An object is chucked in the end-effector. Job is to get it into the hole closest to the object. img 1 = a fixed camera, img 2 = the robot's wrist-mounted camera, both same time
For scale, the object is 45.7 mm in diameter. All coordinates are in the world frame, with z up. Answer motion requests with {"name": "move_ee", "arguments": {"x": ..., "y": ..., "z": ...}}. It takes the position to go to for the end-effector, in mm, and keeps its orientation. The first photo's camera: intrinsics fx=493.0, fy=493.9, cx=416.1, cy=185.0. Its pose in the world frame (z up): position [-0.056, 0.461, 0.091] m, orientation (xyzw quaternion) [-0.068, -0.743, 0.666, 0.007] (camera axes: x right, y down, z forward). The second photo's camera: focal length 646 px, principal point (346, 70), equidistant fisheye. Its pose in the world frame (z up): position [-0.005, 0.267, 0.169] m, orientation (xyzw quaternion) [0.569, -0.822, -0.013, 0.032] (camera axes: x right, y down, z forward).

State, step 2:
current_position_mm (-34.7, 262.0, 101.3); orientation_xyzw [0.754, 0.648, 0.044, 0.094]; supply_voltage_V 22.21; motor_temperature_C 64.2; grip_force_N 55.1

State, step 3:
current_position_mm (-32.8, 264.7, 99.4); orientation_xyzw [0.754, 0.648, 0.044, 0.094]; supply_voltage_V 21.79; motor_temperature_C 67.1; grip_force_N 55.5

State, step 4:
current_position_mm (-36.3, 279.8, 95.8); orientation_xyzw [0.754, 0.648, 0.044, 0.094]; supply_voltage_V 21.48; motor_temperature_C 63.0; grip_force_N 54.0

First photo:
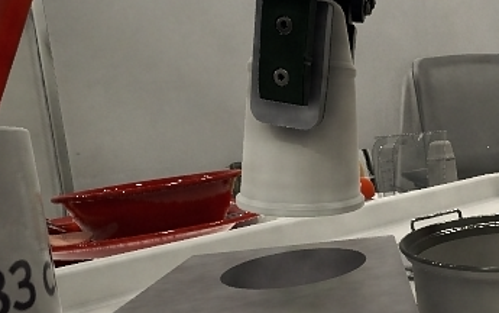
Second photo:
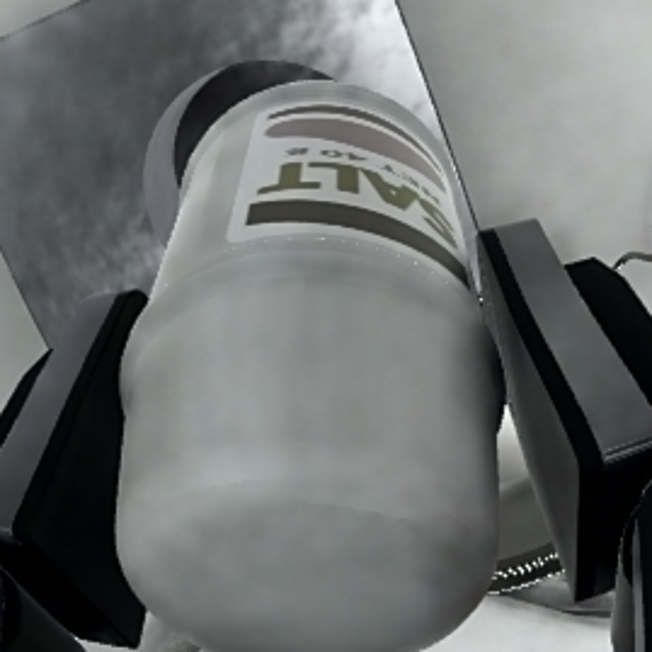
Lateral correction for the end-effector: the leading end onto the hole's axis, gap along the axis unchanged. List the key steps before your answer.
Now at (-36.3, 279.8, 95.8)
Move by (3.3, 9.7, 0.0)
x: -36.3 + 3.3 = -33.0
y: 279.8 + 9.7 = 289.5
z: 95.8 + 0.0 = 95.8
=> {"name": "move_ee", "arguments": {"x": -33.0, "y": 289.5, "z": 95.8}}

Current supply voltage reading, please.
21.48 V

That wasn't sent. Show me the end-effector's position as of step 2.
(-34.7, 262.0, 101.3)
